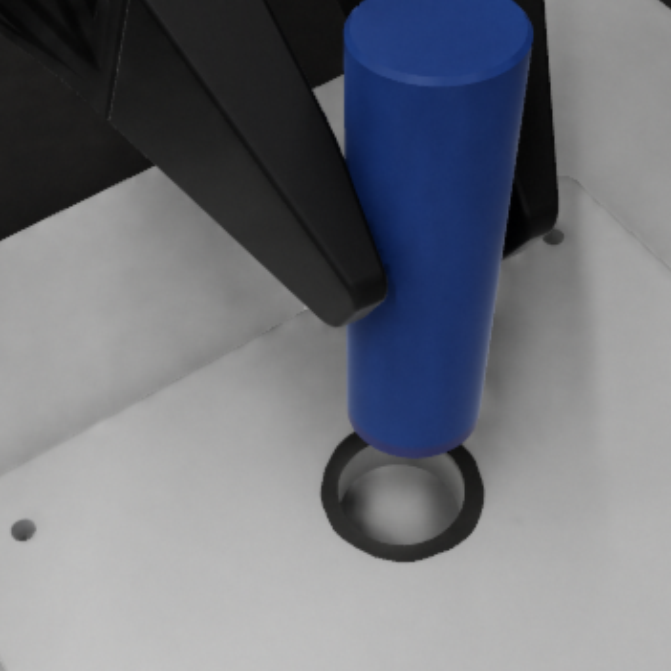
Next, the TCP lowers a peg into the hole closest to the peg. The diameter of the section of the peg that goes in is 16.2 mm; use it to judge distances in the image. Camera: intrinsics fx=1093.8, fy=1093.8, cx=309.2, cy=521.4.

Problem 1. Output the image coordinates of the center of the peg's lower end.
x=412, y=408

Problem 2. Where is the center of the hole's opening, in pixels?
x=401, y=488

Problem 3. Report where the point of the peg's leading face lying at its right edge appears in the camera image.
x=479, y=413

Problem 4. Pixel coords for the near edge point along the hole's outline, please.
x=396, y=545

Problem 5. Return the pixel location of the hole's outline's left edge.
x=337, y=483

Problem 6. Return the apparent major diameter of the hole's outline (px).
127

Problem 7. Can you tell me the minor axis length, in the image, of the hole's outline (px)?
109

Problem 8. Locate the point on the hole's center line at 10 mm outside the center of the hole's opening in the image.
x=403, y=449

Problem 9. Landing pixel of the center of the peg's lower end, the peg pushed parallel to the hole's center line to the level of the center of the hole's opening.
x=407, y=478

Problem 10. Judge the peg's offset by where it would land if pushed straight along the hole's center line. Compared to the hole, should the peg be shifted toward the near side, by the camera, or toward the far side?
Toward the near side, 1.7 mm.

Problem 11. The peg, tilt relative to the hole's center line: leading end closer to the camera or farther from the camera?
closer

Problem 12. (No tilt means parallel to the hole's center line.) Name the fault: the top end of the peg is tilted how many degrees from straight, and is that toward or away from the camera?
7.3 degrees away from the camera
